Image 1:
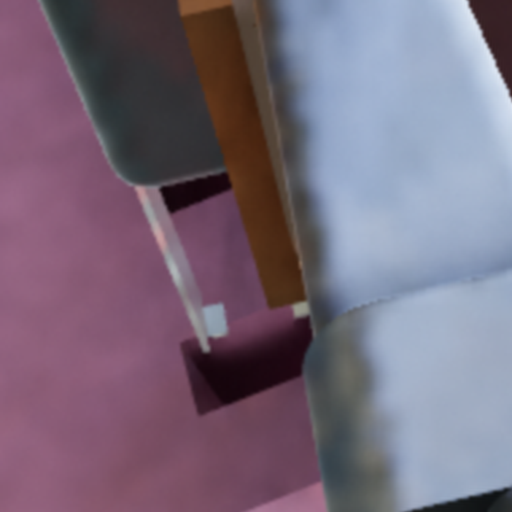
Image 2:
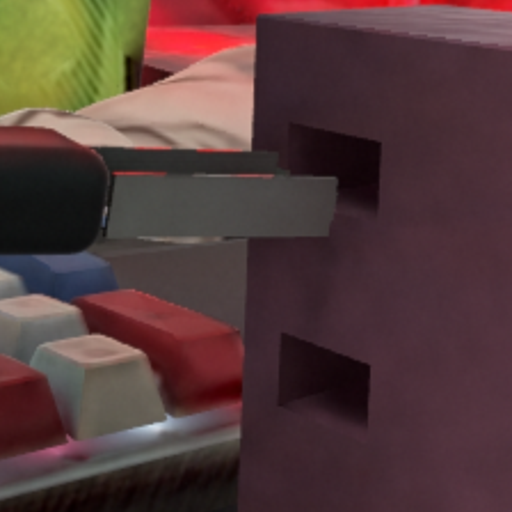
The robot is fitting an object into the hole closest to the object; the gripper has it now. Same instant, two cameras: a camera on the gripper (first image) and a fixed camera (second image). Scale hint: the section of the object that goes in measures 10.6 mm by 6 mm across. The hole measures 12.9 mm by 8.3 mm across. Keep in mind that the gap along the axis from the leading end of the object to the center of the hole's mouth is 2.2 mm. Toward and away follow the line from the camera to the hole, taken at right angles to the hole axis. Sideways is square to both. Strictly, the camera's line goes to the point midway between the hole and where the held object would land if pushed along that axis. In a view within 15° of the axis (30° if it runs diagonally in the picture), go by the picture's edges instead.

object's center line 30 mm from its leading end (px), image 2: (50, 188)
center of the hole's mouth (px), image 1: (256, 352)
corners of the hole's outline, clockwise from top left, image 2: (289, 122), (381, 141), (377, 223), (285, 199)
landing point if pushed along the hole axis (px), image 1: (267, 325)
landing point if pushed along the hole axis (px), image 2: (319, 190)
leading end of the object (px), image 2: (304, 192)
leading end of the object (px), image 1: (259, 312)
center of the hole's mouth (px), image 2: (331, 171)

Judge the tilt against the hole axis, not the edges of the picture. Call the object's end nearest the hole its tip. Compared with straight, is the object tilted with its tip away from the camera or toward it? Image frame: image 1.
It's tilted with its tip away from the camera.

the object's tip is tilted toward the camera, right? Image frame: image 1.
no
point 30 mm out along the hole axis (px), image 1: (124, 148)

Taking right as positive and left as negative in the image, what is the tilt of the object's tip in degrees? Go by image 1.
-6°

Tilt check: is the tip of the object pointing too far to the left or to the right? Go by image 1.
left

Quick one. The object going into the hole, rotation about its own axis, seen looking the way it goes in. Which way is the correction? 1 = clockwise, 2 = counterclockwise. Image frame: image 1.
2

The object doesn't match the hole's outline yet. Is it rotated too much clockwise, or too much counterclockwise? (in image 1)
It's rotated too much clockwise.
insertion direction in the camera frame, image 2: [0.78, -0.05, 0.62]
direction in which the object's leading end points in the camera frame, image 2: [0.85, 0.07, 0.52]
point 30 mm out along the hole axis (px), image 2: (103, 206)

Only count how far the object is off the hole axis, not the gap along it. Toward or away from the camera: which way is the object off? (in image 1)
Away from the camera

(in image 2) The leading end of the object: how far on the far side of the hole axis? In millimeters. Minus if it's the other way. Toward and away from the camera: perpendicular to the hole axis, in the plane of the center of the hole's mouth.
2

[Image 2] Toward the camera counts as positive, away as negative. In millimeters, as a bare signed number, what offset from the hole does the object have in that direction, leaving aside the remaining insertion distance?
-2
